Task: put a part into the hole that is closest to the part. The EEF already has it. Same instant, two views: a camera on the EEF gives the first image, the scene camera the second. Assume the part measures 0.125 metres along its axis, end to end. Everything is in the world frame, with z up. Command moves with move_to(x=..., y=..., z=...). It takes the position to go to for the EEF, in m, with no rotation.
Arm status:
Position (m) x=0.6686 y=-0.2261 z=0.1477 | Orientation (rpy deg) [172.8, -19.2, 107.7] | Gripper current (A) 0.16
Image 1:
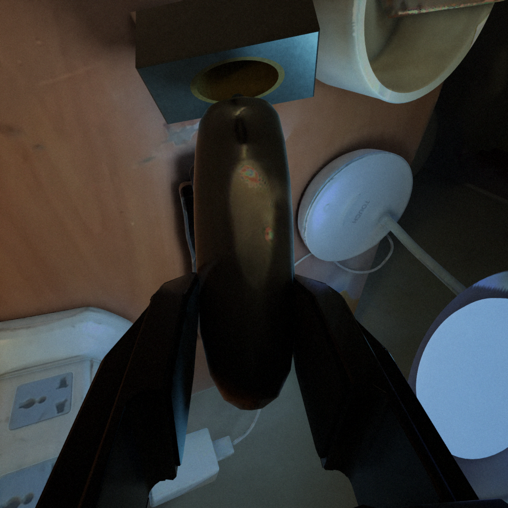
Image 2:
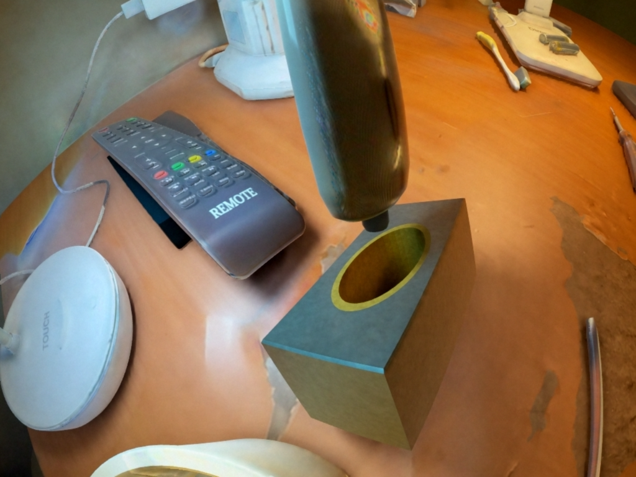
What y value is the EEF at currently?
-0.2261
